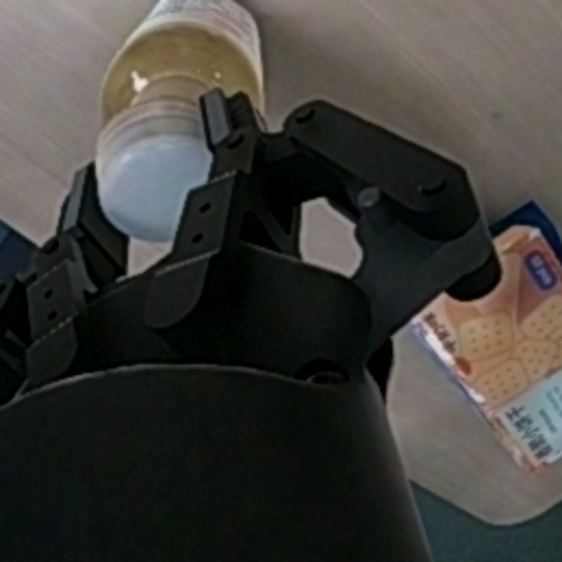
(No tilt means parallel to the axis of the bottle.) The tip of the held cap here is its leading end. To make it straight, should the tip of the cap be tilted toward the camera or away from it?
The tip should be tilted 12° away from the camera.
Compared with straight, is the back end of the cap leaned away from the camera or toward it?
Away from the camera
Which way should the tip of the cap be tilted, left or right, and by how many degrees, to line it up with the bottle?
Right, 14 degrees
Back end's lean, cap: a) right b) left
a
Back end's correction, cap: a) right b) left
b
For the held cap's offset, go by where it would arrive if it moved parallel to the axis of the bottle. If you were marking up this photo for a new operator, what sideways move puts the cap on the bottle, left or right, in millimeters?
Right, 3 mm
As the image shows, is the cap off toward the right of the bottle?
No
